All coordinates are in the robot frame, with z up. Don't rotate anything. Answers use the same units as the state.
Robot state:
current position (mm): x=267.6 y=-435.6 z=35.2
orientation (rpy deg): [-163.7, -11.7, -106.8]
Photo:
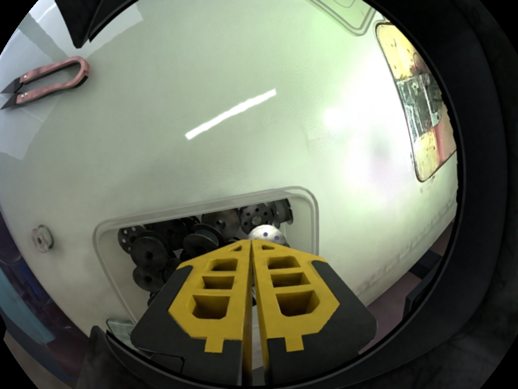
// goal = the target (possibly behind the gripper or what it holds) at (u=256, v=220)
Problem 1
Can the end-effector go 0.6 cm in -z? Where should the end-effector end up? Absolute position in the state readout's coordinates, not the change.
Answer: x=267.6 y=-435.6 z=29.2

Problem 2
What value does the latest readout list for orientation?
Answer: [-163.7, -11.7, -106.8]
